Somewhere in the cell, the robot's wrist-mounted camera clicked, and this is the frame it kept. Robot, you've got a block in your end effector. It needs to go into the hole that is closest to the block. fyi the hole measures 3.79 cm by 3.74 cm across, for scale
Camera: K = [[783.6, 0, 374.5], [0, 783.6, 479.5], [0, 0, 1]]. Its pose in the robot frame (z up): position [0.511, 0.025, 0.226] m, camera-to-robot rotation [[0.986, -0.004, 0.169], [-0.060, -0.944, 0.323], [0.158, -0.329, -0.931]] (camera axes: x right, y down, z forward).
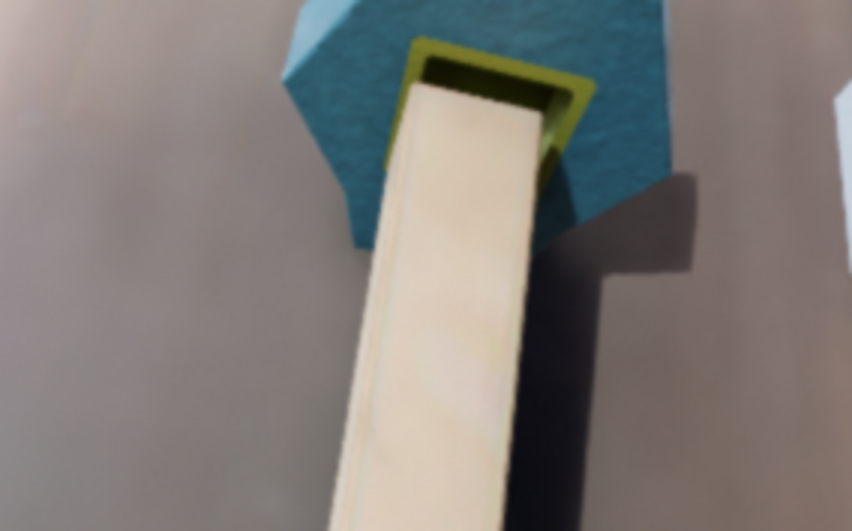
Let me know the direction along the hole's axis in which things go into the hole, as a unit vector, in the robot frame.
[0.22, 0.98, 0.00]

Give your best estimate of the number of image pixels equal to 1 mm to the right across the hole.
3.8

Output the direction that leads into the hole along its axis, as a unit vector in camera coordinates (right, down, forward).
[0.15, -0.92, 0.35]

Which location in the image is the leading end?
(461, 141)

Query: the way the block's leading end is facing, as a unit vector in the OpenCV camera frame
[0.14, -0.95, 0.28]

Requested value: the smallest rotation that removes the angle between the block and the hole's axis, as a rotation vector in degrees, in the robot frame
[-4, 1, -1]

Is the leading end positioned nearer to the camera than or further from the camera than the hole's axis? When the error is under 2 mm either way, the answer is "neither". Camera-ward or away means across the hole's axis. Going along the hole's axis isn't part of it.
neither

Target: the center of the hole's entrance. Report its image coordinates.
(480, 131)

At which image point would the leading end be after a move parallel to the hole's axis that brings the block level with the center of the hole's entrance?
(463, 128)

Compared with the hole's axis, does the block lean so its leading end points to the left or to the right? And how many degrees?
1° left

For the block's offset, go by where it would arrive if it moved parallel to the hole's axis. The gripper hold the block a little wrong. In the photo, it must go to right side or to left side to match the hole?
Right side

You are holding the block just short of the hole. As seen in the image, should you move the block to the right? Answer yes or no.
Yes

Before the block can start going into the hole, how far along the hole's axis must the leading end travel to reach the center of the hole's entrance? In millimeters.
4 mm

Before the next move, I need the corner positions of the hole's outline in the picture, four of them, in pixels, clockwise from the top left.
(426, 53), (576, 90), (525, 195), (398, 165)

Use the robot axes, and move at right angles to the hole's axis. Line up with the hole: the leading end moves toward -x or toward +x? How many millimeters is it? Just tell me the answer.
4 mm +x

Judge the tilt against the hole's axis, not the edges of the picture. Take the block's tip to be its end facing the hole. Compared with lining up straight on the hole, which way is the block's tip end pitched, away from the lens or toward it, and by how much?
Toward the lens, 5°

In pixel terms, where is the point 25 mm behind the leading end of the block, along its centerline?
(450, 224)
